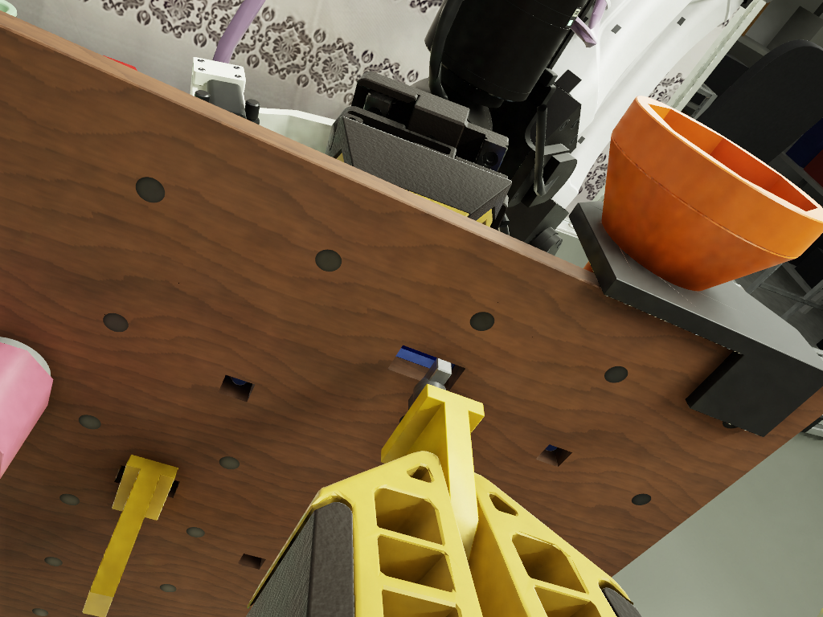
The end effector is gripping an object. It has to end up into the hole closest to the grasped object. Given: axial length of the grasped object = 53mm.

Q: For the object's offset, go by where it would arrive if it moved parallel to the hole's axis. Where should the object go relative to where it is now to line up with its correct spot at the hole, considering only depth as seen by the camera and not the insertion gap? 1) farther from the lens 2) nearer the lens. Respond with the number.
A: 1
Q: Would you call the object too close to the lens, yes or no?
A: Yes
